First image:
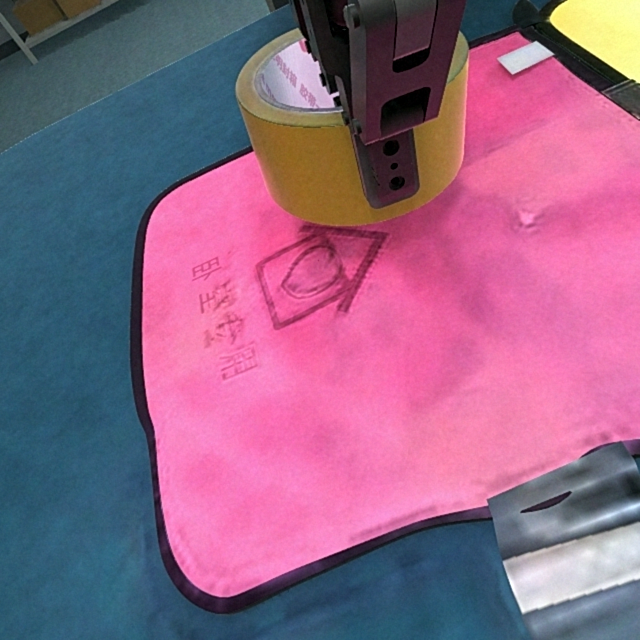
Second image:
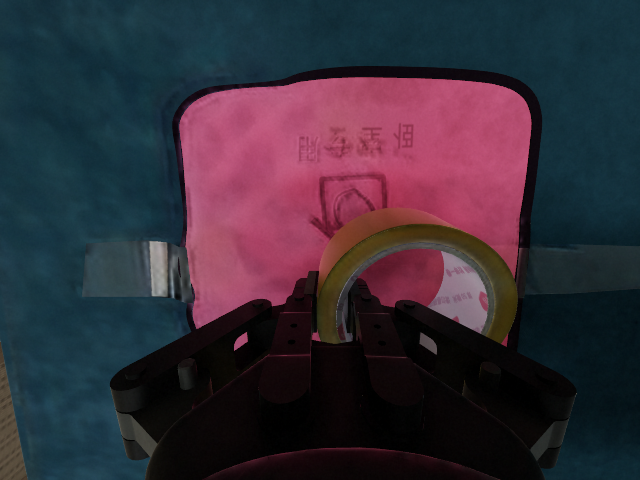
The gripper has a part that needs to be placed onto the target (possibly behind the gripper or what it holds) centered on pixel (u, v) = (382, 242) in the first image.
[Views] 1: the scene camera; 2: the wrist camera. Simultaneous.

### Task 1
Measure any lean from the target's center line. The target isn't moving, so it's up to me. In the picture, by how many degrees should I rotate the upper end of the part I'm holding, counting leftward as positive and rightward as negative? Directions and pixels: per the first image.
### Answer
9°

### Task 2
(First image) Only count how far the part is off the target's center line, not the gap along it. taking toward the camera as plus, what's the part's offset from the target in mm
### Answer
-24.3 mm
